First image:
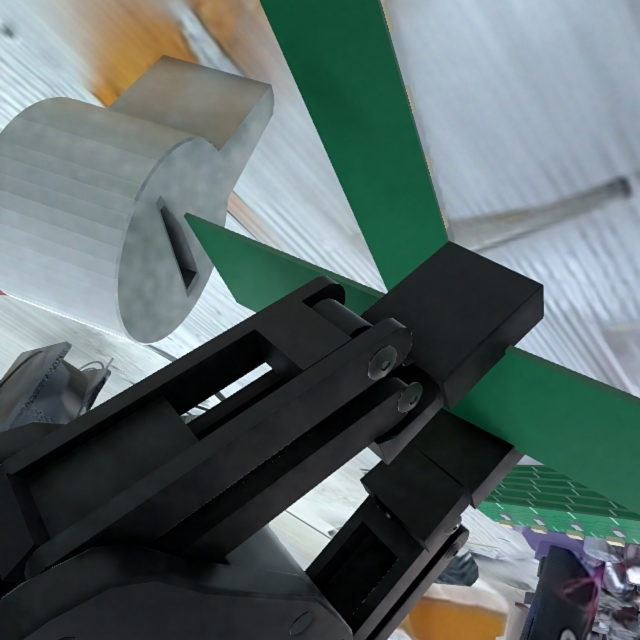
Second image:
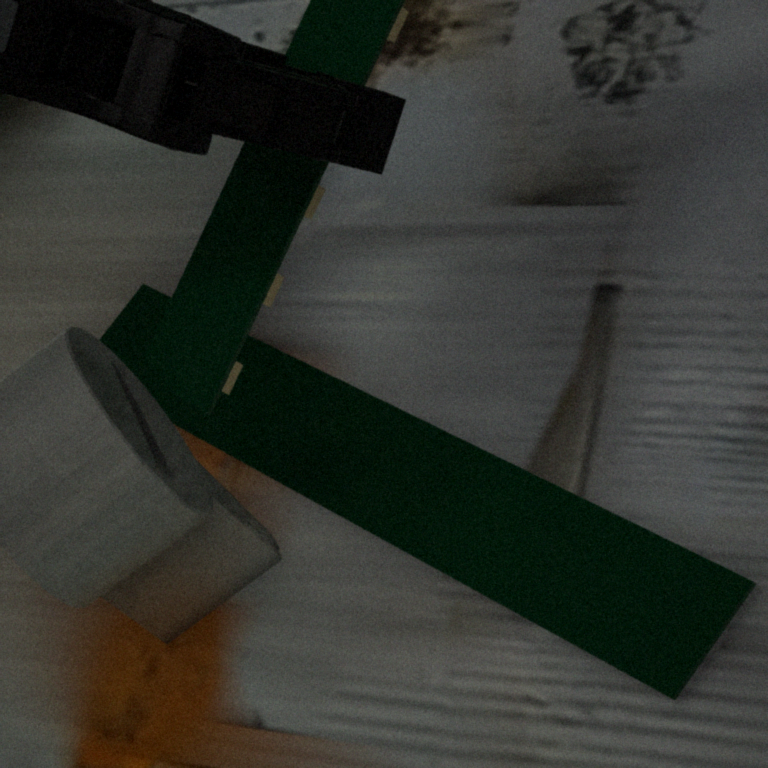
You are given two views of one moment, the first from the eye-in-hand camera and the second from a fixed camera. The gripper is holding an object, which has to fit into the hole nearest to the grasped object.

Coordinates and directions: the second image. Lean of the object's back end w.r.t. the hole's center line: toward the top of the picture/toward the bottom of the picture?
up
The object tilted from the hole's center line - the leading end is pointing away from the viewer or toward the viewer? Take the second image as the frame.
toward
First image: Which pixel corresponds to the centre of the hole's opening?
(180, 245)
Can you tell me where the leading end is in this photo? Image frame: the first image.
(215, 258)
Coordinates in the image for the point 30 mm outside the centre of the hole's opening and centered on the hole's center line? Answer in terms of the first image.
(289, 282)
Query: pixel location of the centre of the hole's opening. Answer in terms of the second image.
(141, 419)
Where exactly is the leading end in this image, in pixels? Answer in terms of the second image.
(176, 394)
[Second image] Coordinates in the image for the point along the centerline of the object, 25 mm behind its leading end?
(222, 296)
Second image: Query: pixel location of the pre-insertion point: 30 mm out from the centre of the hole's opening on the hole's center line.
(244, 341)
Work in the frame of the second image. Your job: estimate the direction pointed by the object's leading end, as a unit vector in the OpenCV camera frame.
[-0.43, 0.90, 0.06]
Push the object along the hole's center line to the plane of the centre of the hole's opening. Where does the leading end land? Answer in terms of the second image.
(142, 420)
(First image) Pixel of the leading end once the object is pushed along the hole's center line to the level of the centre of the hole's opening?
(180, 246)
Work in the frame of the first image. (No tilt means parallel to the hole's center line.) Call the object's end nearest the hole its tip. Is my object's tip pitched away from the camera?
Yes.
